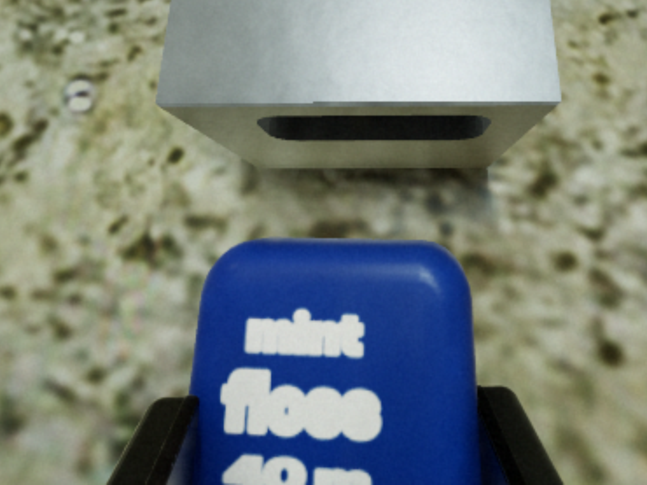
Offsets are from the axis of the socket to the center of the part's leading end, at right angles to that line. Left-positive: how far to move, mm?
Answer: -5.1 mm

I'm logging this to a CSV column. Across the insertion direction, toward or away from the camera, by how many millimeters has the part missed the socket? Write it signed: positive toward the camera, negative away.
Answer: 17.8

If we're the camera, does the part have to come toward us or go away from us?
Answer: away from us

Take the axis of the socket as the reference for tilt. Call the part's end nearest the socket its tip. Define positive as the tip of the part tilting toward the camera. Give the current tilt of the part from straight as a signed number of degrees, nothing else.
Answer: 4
